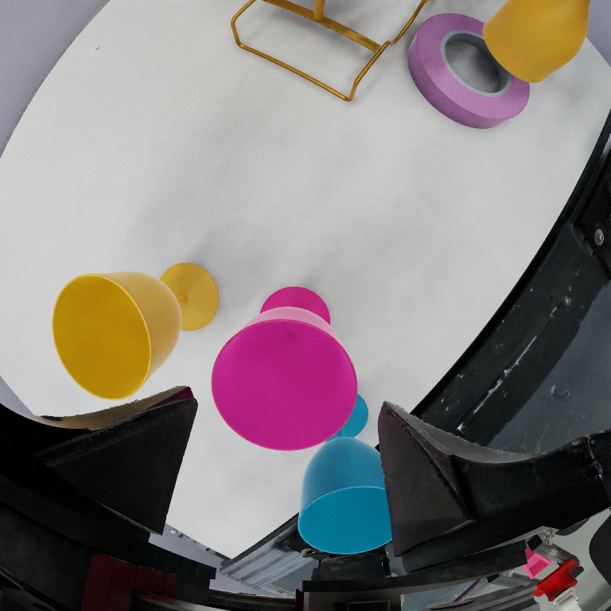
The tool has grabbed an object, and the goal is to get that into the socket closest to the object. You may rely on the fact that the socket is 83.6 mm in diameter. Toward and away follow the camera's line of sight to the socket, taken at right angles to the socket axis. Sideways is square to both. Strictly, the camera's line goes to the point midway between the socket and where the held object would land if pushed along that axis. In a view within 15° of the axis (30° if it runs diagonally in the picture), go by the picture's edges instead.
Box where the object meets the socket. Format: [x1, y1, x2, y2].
[390, 0, 580, 190]
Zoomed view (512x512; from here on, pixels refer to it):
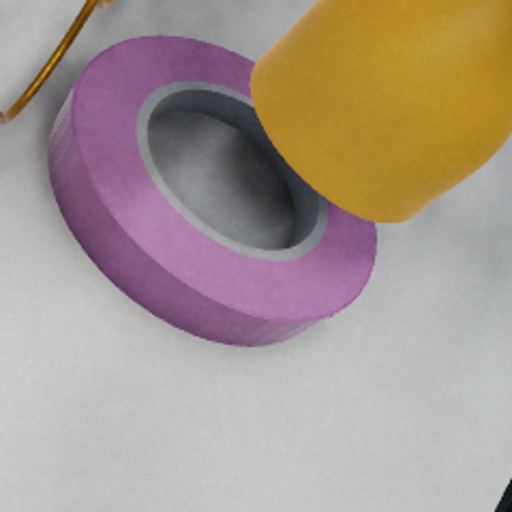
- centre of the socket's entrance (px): [237, 165]
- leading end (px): [343, 131]
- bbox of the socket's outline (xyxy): [147, 89, 318, 249]
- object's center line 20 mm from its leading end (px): [370, 107]
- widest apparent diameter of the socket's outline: 201 px
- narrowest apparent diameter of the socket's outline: 122 px
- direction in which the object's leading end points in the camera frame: [0.02, -0.19, 0.98]
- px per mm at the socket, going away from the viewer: 1.5
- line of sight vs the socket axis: 45°
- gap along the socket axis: 54.0 mm
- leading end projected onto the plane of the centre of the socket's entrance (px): [277, 188]
